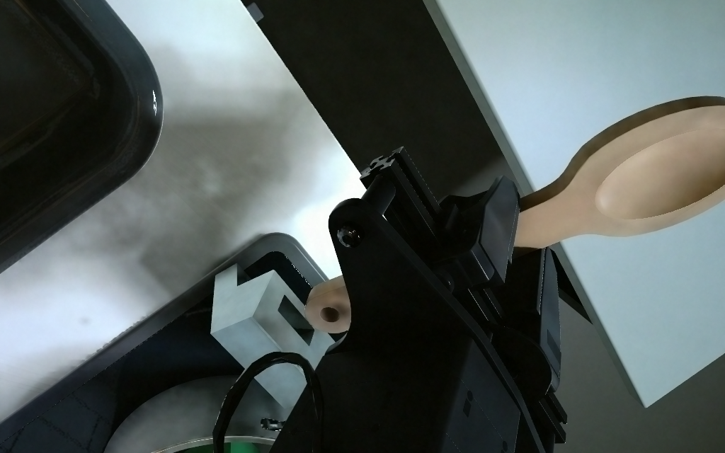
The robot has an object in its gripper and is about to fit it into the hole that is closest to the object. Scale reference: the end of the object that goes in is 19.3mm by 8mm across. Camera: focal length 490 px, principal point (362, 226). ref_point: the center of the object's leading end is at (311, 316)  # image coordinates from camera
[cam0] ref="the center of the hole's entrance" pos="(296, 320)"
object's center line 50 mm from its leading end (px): (425, 268)
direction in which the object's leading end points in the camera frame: [-0.83, 0.40, 0.39]
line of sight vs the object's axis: 58°
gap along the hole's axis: 5.6 mm
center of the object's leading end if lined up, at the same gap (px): (308, 316)
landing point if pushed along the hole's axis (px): (300, 320)
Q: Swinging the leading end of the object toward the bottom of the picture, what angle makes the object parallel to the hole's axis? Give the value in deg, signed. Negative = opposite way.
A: -1
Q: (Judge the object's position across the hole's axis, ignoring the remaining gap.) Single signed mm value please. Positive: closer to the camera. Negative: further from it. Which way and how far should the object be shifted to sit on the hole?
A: 2.1
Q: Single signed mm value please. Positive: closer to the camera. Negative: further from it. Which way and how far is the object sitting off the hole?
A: -2.1
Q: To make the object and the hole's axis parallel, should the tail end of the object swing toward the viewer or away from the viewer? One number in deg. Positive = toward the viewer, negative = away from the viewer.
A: 0
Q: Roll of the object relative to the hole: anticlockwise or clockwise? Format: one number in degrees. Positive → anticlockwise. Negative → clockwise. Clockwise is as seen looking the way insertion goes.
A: 0
